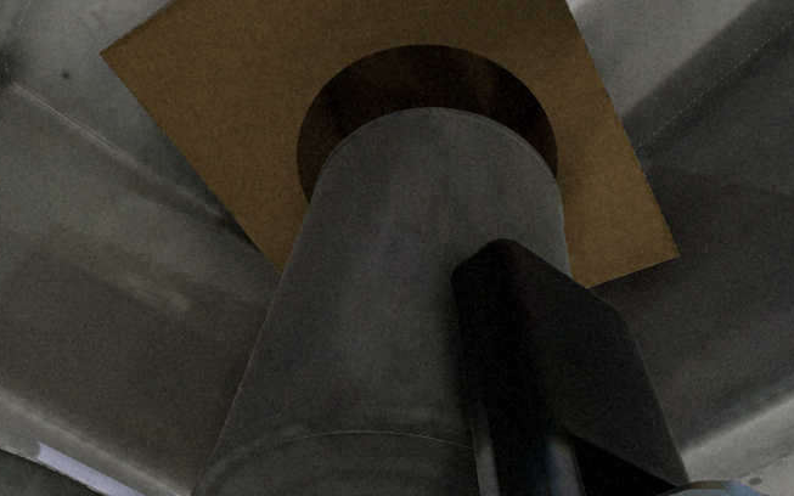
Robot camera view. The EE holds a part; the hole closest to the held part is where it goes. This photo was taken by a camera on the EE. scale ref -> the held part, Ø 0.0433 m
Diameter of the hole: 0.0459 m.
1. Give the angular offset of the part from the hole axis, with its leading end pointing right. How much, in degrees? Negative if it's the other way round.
1
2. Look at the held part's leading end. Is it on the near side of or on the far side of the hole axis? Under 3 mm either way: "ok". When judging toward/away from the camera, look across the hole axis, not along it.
Far side
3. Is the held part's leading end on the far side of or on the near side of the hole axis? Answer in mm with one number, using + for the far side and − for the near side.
6.5
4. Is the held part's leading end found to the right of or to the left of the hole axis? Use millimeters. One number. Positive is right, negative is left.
2.7
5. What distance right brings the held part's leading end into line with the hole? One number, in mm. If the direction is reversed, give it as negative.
-2.7
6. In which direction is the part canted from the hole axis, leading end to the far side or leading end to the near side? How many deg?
0°
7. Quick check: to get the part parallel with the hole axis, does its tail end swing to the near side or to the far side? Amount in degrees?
0°
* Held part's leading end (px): [434, 220]
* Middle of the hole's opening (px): [424, 170]
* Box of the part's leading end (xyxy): [312, 107, 562, 313]
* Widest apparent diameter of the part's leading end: 250 px
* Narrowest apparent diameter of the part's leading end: 206 px
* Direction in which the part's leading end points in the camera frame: [0.13, -0.54, 0.83]
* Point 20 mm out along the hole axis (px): [416, 236]
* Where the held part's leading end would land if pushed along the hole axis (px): [436, 202]
